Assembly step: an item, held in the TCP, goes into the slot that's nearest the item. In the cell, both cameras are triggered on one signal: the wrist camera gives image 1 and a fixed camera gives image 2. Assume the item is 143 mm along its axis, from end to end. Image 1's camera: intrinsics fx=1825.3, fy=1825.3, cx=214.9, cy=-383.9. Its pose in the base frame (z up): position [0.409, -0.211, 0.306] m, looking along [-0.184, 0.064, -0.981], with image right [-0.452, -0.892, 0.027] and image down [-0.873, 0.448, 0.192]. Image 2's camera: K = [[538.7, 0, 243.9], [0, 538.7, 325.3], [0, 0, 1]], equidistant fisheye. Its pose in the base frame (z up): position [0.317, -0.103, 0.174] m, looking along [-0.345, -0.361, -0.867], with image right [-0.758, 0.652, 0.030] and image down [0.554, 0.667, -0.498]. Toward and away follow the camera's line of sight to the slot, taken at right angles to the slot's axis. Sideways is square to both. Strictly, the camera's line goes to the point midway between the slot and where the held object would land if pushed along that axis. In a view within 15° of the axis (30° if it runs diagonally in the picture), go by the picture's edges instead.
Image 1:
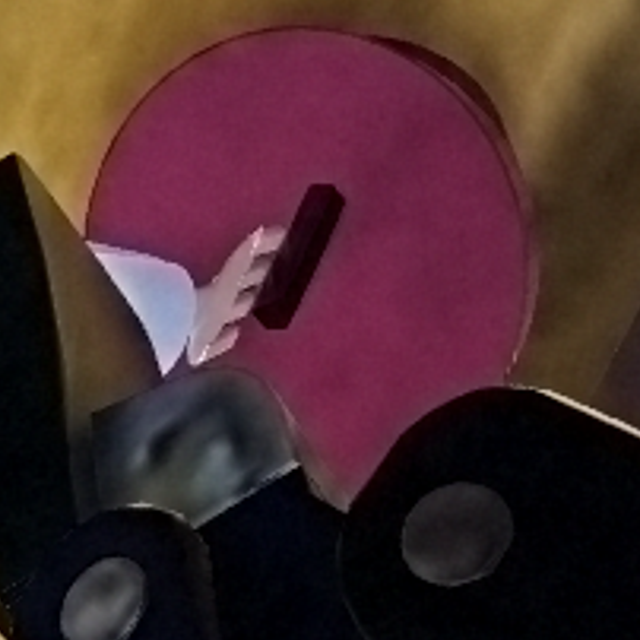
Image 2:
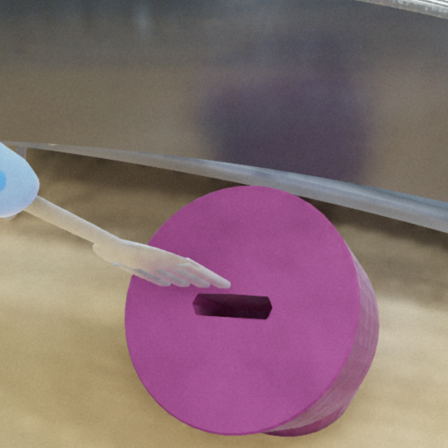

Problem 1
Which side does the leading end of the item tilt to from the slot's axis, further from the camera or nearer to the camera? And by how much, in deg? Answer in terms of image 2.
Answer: Further, 1 degree

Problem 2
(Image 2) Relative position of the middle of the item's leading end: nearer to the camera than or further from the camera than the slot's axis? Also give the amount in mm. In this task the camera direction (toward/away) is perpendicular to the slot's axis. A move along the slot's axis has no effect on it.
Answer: Nearer, 3.1 mm

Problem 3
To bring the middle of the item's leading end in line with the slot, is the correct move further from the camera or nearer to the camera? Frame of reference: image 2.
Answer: Further
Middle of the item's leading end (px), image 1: [254, 286]
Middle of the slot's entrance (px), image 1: [299, 256]
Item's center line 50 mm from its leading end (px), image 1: [166, 319]
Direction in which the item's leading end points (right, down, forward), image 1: [0.22, 0.27, 0.94]
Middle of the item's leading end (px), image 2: [194, 284]
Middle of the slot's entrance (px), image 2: [231, 305]
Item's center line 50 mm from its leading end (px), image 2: [41, 210]
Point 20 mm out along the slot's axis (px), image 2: [197, 290]
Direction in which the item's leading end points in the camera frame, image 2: [0.35, 0.14, 0.93]
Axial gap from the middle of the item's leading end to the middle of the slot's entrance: 28.0 mm
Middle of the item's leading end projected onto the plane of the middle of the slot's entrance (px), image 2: [242, 306]
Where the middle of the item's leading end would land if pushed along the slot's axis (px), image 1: [289, 276]
